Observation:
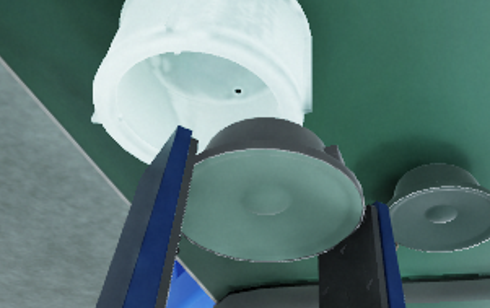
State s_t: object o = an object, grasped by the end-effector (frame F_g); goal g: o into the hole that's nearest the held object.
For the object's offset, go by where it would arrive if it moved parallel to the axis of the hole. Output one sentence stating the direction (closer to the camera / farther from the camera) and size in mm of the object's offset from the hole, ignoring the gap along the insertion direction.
The object is 2 mm farther from the camera.
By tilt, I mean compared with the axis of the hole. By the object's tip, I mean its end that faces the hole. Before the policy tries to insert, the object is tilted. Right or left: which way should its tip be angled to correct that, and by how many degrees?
Right, 2 degrees
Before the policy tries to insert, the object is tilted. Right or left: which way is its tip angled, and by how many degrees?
Left, 2 degrees
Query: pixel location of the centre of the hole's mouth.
(197, 116)
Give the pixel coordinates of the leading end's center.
(266, 153)
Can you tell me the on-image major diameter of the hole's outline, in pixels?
169 px
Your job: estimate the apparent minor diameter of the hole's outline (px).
113 px
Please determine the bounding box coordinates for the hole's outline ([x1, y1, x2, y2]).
[114, 52, 280, 168]
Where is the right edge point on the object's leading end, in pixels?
(322, 159)
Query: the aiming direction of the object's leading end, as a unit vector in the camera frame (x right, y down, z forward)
[0.02, -0.63, 0.78]
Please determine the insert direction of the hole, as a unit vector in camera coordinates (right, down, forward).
[0.07, -0.64, 0.77]
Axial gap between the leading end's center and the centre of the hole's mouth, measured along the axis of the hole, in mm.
8 mm
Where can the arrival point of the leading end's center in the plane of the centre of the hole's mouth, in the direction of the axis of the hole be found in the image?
(268, 132)
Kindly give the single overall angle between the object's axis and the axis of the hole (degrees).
3°
